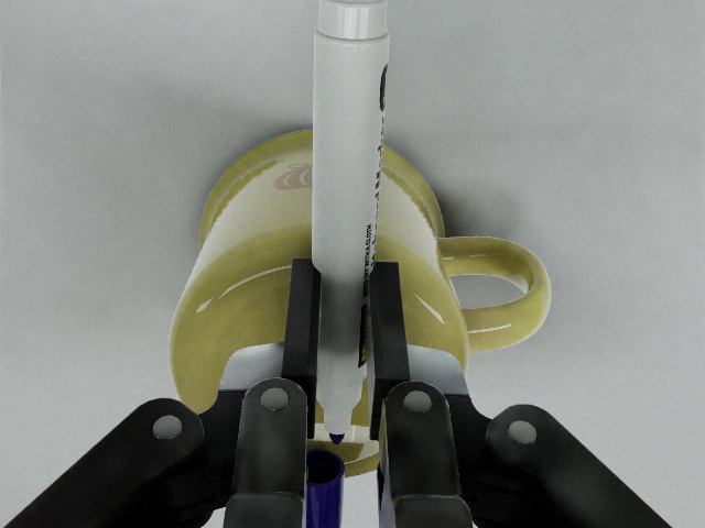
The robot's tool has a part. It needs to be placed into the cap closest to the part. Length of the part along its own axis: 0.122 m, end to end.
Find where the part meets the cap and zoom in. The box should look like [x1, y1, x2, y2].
[220, 308, 440, 528]
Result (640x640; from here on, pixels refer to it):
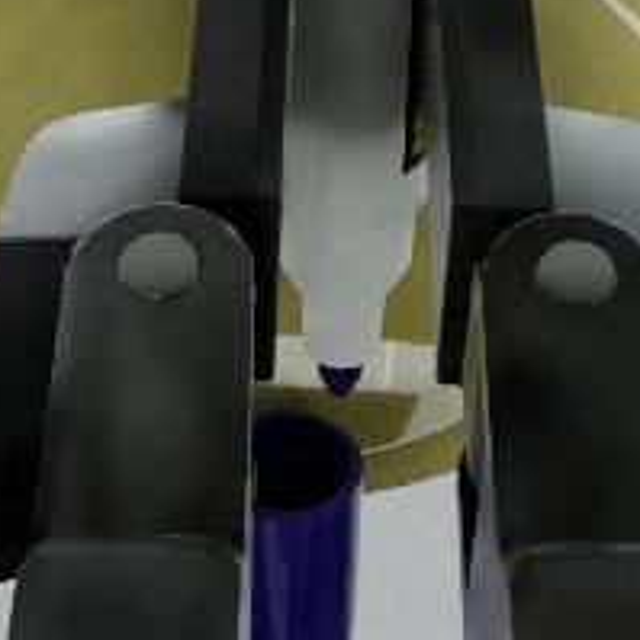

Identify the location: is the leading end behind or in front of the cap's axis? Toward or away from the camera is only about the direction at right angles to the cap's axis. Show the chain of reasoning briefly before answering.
Leading end at [339, 393], cap at [285, 463]
Gap along the axis ≈ 11.6 mm
Pushed straight in, it lands at [337, 482]
Its miss has a component of 19.6 px toward the viewer
Scale that way ≈ 7.12 px/mm
Offset = 19.6 / 7.12 = 2.8 mm
So: In front

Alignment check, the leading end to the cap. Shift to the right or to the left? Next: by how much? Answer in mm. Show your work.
Leading end at [339, 393], cap at [285, 463]
Gap along the axis ≈ 11.6 mm
Pushed straight in, it lands at [337, 482]
Its miss has a component of 51.6 px to the right
Scale that way ≈ 9.91 px/mm
Offset = 51.6 / 9.91 = 5.2 mm
So: 5.2 mm left

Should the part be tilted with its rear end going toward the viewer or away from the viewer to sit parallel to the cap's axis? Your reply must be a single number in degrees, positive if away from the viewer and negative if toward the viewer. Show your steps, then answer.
If it were straight, the part would be seen about 48° from end-on
It's seen about 42° from end-on
Its rear end leans 48 - 42 = 6° toward the viewer, so its leading end points away from the viewer
So: 6
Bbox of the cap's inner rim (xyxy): [220, 418, 350, 510]
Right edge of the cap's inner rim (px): [351, 463]
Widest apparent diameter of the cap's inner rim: 130 px
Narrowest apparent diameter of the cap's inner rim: 92 px
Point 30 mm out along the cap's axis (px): [287, 224]
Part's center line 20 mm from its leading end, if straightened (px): [343, 228]
